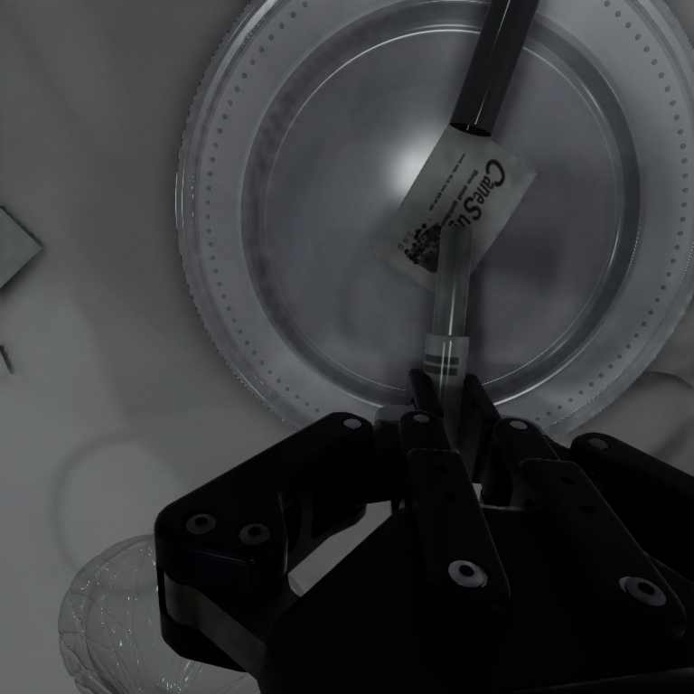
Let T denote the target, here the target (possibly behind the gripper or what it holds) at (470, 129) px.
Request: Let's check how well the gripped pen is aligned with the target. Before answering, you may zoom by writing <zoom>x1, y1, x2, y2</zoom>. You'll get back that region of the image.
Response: <zoom>290, 80, 640, 430</zoom>
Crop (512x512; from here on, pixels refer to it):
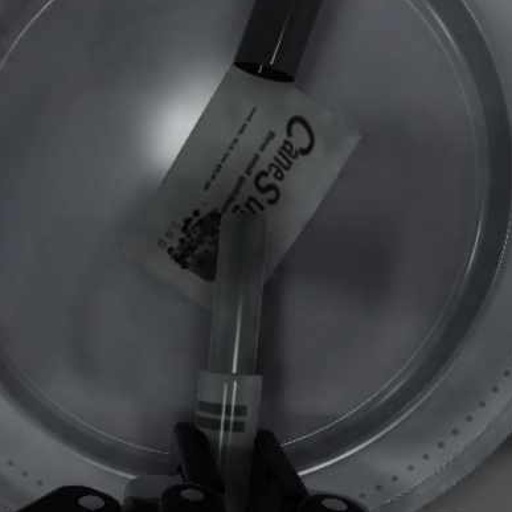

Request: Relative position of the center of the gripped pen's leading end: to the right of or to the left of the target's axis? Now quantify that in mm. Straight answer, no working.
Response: 7.0 mm right

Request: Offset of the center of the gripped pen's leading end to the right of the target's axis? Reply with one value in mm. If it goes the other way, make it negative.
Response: +7.0

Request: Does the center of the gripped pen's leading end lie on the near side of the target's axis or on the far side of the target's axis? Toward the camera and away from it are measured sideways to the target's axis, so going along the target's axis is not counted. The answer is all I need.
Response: Near side

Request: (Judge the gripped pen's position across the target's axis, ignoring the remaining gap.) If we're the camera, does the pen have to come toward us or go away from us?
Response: away from us

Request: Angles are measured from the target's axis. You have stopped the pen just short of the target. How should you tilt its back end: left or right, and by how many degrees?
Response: Left, 14.7°

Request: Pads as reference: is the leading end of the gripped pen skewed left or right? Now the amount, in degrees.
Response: 0.7° left

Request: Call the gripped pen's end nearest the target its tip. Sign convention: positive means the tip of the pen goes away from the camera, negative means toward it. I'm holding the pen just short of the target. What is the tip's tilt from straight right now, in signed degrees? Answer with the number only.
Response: 10.4

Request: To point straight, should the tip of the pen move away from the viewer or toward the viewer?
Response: toward
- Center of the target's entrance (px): (263, 71)
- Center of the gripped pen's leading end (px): (244, 217)
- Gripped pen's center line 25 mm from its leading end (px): (234, 325)
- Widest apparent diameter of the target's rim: 62 px
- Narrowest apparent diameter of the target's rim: 12 px
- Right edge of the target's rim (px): (294, 80)
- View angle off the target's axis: 80.0°
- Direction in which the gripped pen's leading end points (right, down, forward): [0.07, -0.99, -0.09]
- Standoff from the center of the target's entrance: 30.9 mm
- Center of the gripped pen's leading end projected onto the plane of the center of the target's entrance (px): (296, 76)
